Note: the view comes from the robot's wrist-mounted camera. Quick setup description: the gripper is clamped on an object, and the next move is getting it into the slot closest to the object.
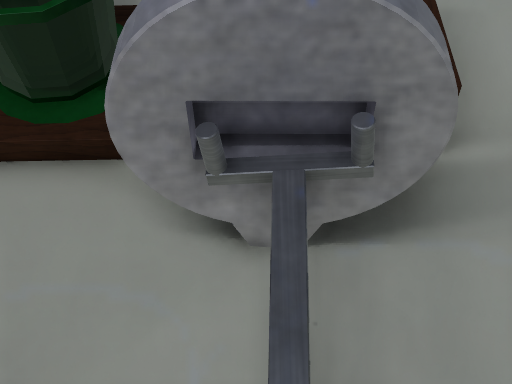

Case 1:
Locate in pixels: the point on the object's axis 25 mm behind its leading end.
[286, 218]
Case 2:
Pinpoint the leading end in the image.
[286, 142]
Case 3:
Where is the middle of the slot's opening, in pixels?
[279, 132]
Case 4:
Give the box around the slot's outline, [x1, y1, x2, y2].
[185, 100, 376, 160]
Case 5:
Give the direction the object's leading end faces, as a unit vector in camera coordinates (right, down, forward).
[0.03, -0.80, 0.60]
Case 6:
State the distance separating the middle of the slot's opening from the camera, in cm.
16.8 cm
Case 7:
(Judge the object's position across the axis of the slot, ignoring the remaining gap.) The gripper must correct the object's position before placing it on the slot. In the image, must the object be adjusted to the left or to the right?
To the left
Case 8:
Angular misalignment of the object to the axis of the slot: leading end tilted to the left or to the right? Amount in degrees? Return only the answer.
1 degree right
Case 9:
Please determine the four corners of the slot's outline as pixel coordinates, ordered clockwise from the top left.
[185, 100], [376, 101], [364, 160], [193, 159]
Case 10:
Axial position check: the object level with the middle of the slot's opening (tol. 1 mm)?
no
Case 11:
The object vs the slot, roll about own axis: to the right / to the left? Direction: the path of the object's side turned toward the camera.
left
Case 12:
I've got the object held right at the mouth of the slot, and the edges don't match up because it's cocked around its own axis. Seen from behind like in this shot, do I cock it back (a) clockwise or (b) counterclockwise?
a
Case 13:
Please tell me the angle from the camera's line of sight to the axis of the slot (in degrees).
47
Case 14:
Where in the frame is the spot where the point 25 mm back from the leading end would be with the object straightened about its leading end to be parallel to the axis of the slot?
[288, 217]
